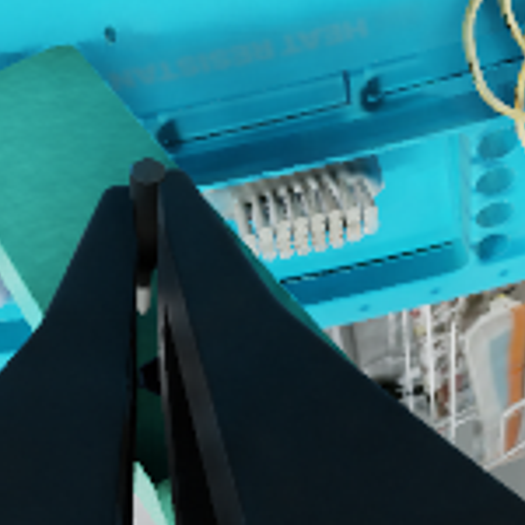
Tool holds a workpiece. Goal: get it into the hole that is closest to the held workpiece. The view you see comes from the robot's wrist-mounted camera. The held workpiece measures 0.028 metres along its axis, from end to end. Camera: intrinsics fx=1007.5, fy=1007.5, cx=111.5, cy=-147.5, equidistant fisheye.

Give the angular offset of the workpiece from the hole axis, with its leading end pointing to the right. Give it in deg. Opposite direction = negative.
-9

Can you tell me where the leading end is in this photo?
[143, 311]

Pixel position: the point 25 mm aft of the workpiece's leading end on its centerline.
[147, 185]

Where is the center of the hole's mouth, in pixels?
[158, 375]

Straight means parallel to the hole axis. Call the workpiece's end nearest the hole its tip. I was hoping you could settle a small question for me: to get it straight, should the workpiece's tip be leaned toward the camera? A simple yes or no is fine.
Yes

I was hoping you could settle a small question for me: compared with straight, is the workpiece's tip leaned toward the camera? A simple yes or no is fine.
No

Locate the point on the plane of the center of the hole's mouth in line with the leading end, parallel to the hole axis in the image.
[144, 316]

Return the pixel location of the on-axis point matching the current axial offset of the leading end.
[157, 370]

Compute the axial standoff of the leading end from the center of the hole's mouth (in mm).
1.2 mm

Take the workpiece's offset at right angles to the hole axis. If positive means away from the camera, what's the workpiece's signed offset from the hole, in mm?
+9.3 mm

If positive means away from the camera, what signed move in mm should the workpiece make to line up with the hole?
-9.3 mm

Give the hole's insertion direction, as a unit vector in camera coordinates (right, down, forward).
[0.17, 0.86, 0.49]

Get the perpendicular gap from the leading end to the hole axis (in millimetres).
9.3 mm
